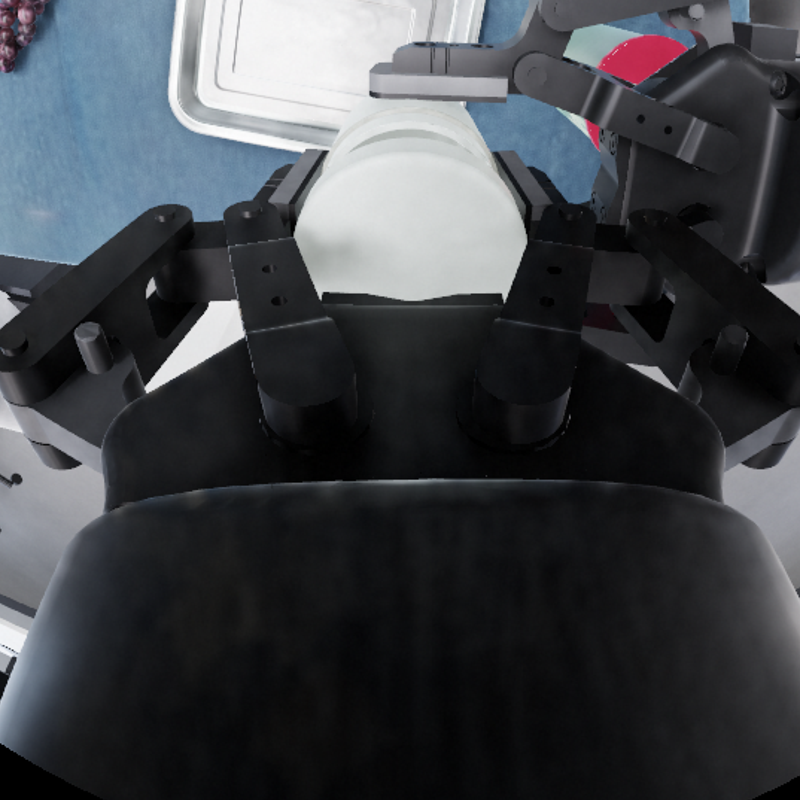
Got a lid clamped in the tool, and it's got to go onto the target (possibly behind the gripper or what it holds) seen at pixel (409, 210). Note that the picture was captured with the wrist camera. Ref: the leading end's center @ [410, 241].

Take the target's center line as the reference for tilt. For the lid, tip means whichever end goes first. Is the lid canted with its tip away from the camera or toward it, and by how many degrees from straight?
Tip toward the camera, 2.6°
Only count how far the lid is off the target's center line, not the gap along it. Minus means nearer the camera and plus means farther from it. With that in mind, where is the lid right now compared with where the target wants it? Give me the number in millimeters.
+5.7 mm
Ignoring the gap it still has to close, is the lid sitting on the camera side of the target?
No
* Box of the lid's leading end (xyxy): [299, 137, 519, 327]
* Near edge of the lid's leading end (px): [409, 136]
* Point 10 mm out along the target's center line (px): [410, 228]
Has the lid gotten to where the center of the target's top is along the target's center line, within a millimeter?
No
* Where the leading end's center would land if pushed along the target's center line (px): [410, 231]
